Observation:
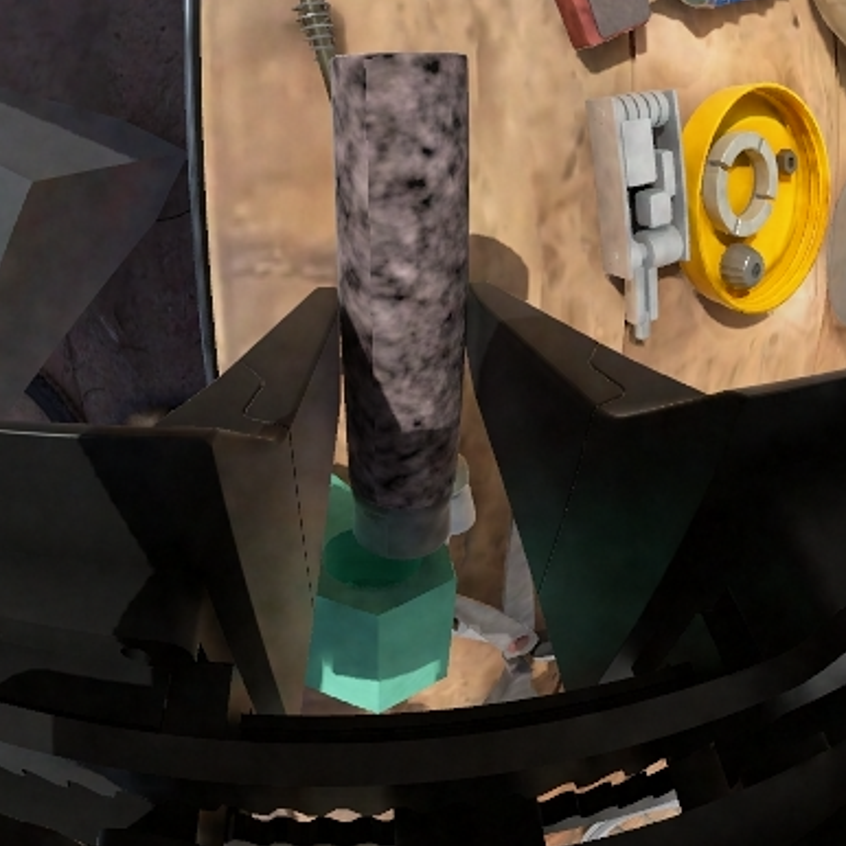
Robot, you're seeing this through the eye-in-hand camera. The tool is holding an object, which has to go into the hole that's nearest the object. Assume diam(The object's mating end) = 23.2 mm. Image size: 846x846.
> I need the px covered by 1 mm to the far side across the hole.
2.6

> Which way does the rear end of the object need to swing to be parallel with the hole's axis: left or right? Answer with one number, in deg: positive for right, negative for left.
0

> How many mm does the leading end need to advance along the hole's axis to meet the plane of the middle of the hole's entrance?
8.3 mm

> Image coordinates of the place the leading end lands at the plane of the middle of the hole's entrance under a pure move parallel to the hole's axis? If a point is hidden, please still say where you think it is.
(401, 555)

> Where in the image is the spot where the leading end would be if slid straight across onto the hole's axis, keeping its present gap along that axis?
(371, 528)

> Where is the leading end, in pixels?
(401, 528)

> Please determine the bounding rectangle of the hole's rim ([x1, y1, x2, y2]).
[321, 526, 422, 588]

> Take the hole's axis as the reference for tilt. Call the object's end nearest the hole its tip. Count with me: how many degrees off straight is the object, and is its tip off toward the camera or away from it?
6 degrees, away from the camera.

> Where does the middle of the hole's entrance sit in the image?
(371, 555)

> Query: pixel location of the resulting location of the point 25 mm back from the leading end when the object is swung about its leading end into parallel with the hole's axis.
(402, 433)

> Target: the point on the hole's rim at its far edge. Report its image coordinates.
(372, 525)
